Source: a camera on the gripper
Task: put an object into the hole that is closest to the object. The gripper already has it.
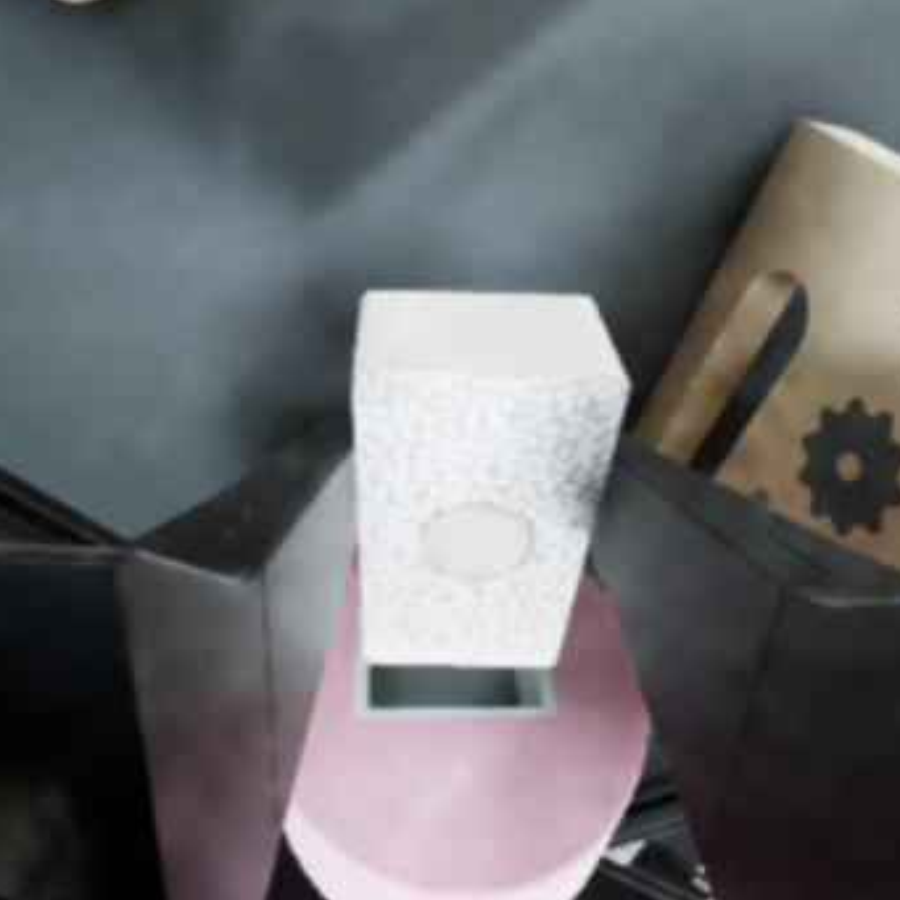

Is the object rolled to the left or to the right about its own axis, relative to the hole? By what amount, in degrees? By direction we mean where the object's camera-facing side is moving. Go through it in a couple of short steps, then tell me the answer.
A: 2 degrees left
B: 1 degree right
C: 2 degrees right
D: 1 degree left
Across its leading end, its midline runs from [366, 614] to [545, 619]
Matched to the hole, that would run from [366, 617] to [545, 615]
So it's rolled about 2° to the left
Final answer: A
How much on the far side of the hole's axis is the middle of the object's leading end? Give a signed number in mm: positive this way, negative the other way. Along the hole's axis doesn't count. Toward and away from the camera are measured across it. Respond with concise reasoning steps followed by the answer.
Leading end at [456, 616], hole at [451, 658]
Gap along the axis ≈ 19.6 mm
Pushed straight in, it lands at [450, 668]
Its miss has a component of 10.0 px nearer to the camera
Scale that way ≈ 4.34 px/mm
Offset = 10.0 / 4.34 = 2.3 mm
Final answer: -2.3
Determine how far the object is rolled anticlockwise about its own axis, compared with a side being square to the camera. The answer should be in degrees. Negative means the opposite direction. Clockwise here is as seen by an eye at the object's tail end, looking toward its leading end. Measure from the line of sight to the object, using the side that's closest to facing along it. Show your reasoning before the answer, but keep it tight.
Across its leading end, its midline runs from [366, 614] to [545, 619]
Square to the camera, that would run from [368, 603] to [546, 630]
So it's rolled about 8° anticlockwise
Final answer: 8
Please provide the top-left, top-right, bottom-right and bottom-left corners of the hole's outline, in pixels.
[368, 614], [525, 613], [543, 707], [365, 709]
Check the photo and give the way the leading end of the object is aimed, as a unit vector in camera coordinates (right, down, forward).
[-0.02, 0.81, 0.58]
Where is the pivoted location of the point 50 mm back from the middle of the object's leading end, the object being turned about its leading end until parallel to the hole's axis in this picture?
[477, 433]
